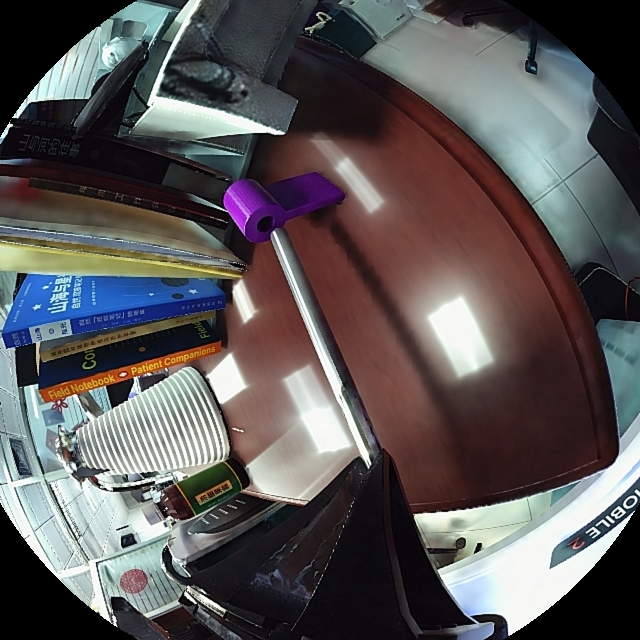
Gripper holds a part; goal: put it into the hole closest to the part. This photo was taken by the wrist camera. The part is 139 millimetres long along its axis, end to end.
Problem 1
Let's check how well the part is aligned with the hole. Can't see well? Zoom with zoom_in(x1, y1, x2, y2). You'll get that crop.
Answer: zoom_in(230, 190, 340, 300)
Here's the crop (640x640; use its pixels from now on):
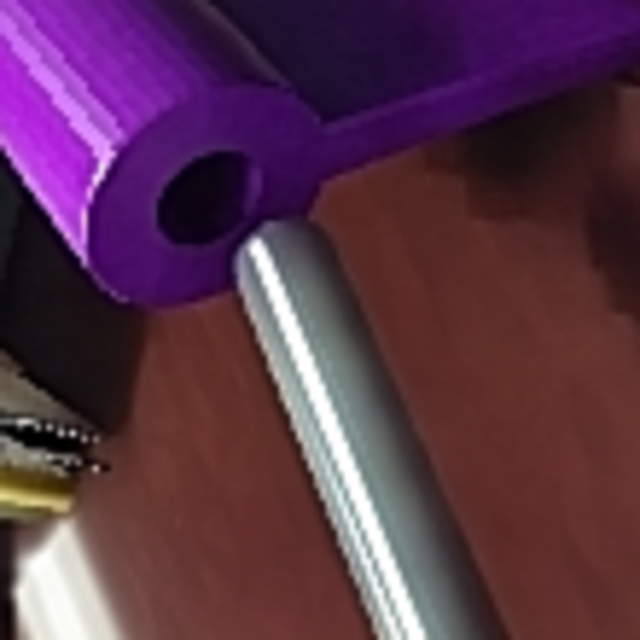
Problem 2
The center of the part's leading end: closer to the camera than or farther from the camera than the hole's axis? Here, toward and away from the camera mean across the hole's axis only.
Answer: Farther
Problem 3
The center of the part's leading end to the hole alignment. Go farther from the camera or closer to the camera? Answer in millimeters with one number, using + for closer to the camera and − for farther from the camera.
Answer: 6
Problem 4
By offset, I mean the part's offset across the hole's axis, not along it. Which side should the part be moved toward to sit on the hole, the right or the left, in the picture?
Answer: left
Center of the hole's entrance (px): (209, 199)
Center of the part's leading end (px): (277, 240)
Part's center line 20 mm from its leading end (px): (343, 397)
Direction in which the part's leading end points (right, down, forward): [-0.38, -0.88, 0.30]
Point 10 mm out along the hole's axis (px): (258, 258)
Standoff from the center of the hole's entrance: 4 mm
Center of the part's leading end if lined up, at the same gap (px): (230, 224)
